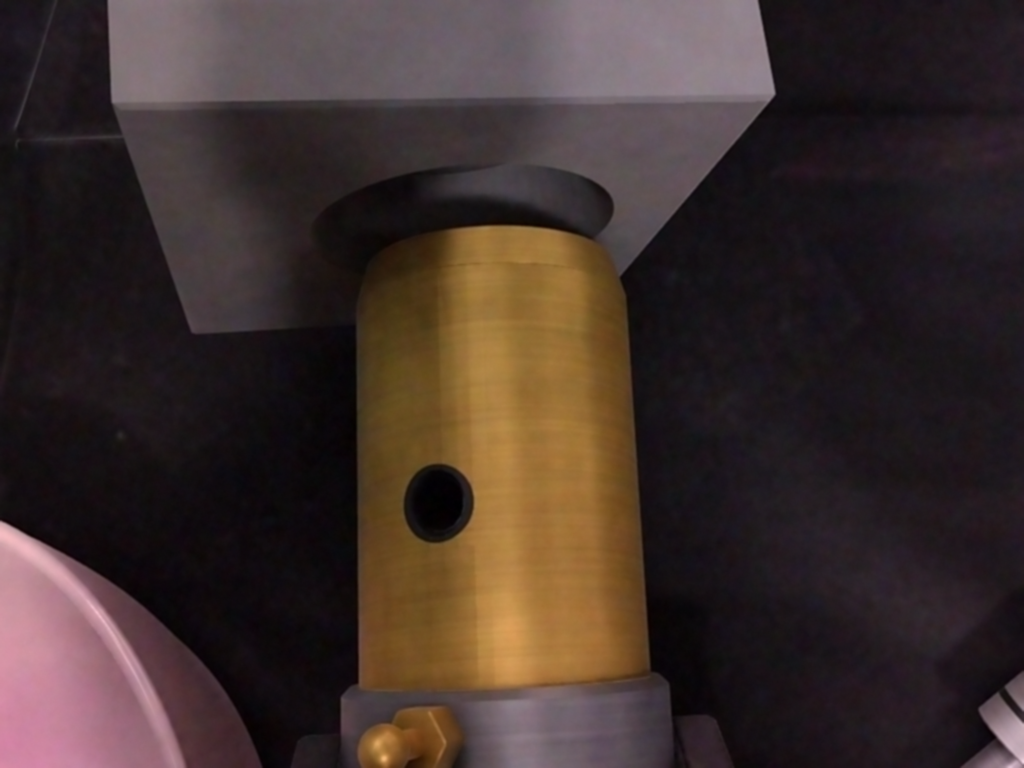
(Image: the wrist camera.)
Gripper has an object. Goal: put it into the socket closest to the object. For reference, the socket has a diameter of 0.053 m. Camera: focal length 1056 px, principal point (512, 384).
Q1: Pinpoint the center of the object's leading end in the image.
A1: (490, 269)
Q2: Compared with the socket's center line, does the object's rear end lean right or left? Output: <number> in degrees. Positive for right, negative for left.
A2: -4
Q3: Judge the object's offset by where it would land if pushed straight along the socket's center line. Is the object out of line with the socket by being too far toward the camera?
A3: No
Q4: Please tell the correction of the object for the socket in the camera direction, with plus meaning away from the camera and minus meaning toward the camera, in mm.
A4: -15 mm
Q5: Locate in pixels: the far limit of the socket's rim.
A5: (470, 278)
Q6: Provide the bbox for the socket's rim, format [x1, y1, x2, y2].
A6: [308, 163, 614, 280]
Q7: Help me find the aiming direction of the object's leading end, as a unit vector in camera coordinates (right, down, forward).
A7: [-0.04, -0.98, 0.22]
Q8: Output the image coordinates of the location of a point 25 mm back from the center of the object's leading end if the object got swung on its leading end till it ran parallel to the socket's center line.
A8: (505, 398)
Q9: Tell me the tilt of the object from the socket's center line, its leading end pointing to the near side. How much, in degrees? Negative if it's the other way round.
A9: 0
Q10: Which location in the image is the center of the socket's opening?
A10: (462, 229)
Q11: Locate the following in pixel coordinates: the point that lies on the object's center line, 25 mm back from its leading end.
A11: (495, 399)
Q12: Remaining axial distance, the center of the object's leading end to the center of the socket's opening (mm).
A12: 3 mm
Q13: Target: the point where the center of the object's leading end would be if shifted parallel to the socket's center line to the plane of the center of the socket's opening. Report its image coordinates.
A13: (488, 256)
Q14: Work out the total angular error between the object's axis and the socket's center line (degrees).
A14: 4
